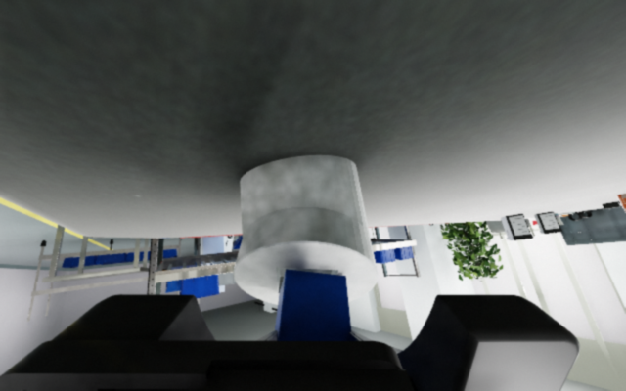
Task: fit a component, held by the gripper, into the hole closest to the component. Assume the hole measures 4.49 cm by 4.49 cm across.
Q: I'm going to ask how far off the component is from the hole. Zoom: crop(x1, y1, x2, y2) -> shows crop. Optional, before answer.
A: crop(220, 210, 360, 350)
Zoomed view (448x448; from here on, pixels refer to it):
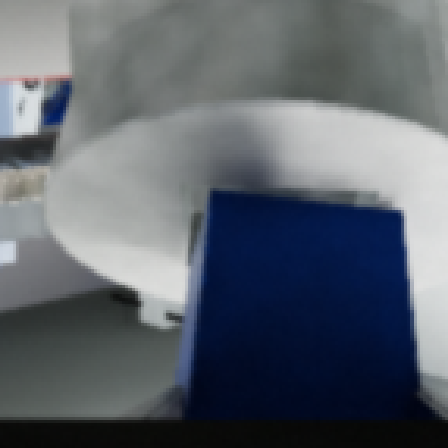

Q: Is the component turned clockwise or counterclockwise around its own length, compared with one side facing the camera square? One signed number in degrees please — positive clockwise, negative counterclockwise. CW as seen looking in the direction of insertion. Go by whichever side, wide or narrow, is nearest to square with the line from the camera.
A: 11

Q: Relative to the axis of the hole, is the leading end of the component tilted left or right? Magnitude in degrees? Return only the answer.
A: 0°

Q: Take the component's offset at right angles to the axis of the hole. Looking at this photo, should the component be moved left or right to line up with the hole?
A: It should be moved left.

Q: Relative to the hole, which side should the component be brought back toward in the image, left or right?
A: Left

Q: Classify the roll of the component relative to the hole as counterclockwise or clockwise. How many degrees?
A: clockwise, 8°

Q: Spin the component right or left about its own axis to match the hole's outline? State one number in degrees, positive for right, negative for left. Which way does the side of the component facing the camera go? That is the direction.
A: -8

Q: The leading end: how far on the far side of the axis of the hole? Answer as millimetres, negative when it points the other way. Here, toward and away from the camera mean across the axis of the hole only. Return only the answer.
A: 0.3

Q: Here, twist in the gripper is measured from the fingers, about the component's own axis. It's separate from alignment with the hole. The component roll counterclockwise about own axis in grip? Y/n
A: no
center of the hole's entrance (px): [274, 232]
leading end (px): [289, 240]
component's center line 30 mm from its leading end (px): [286, 380]
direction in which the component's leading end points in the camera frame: [0.01, -0.70, 0.72]
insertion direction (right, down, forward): [0.00, -0.69, 0.72]
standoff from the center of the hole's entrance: 1.8 mm
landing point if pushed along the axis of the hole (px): [289, 233]
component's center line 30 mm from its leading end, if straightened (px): [287, 380]
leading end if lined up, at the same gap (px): [274, 239]
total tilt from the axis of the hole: 1°
